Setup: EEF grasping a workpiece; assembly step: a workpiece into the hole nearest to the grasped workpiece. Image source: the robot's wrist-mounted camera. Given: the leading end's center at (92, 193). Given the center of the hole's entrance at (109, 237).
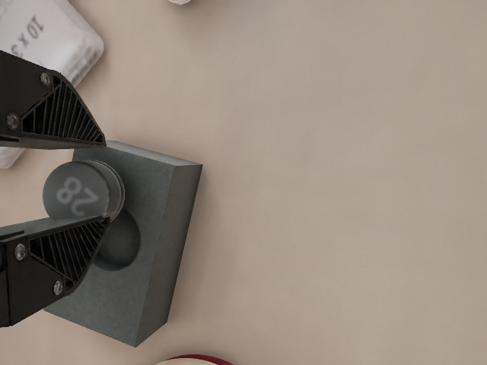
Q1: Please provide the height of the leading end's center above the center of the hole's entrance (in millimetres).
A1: 8.5 mm
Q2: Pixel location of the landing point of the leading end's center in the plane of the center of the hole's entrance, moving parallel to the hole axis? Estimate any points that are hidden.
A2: (103, 192)
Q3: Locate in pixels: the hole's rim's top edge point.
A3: (102, 204)
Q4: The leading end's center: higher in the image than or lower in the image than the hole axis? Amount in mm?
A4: higher, 21.5 mm
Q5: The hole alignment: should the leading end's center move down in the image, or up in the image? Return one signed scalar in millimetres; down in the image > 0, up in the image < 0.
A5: 21.5
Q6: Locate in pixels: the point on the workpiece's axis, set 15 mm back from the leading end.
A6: (77, 196)
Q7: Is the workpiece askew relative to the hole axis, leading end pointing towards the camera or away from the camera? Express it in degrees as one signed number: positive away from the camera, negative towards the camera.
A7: 12
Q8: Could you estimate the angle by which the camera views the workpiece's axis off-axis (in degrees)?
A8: 23°
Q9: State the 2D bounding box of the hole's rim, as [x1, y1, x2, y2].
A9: [80, 203, 140, 271]
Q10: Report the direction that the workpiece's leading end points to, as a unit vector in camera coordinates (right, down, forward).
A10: [0.07, -0.03, 1.00]
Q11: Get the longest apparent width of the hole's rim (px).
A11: 68 px
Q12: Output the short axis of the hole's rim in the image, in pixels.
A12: 59 px
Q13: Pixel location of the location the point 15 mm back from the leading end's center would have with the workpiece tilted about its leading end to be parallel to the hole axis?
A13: (70, 196)
